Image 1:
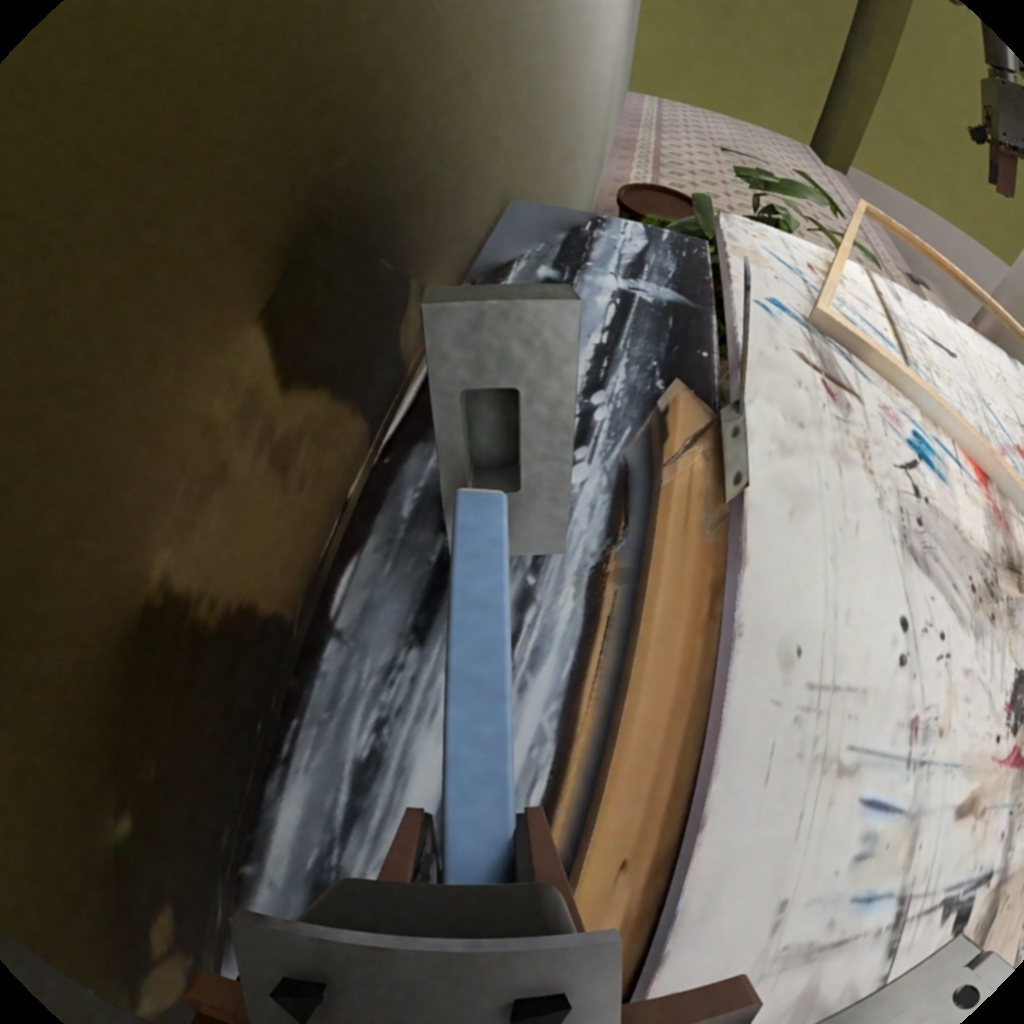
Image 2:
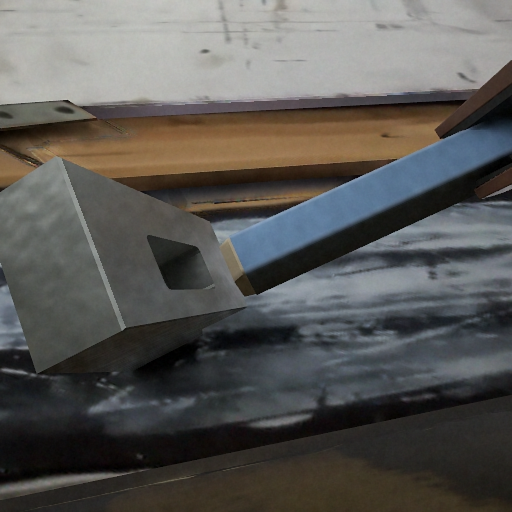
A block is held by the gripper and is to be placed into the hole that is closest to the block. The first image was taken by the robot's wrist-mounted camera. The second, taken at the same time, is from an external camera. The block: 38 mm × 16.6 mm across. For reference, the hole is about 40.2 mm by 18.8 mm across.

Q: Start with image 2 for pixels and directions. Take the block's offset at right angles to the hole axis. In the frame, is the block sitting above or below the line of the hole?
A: Below

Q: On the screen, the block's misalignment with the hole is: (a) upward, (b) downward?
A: (b) downward

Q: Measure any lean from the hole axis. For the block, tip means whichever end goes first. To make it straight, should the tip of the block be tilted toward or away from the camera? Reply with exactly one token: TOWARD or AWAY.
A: AWAY

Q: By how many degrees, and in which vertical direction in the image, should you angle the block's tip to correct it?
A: 3° down

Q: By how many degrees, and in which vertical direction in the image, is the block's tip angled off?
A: 3° up

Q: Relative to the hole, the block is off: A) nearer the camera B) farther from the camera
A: B
